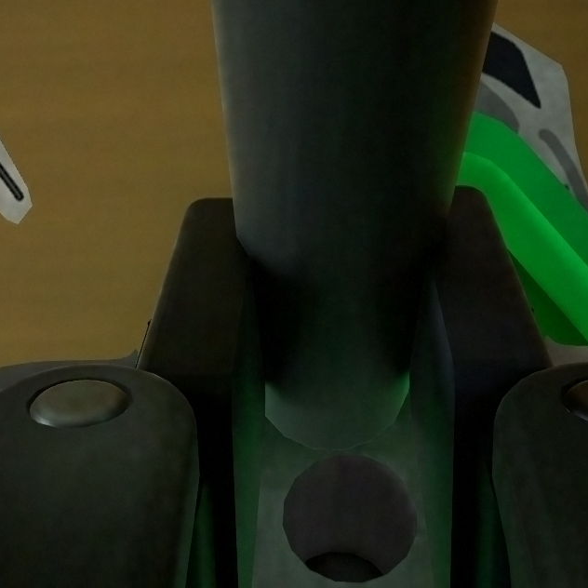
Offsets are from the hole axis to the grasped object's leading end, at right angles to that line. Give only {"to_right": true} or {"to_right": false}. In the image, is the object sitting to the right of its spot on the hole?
{"to_right": false}

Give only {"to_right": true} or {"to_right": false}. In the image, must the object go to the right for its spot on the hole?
{"to_right": true}

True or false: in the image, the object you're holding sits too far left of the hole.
True

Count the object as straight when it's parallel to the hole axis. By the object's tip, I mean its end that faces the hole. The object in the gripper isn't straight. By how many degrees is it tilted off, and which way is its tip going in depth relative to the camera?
8.1°, tip away from the camera

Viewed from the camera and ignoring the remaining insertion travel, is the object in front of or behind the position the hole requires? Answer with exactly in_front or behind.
behind

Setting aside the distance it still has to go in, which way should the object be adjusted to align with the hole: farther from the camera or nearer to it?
Nearer
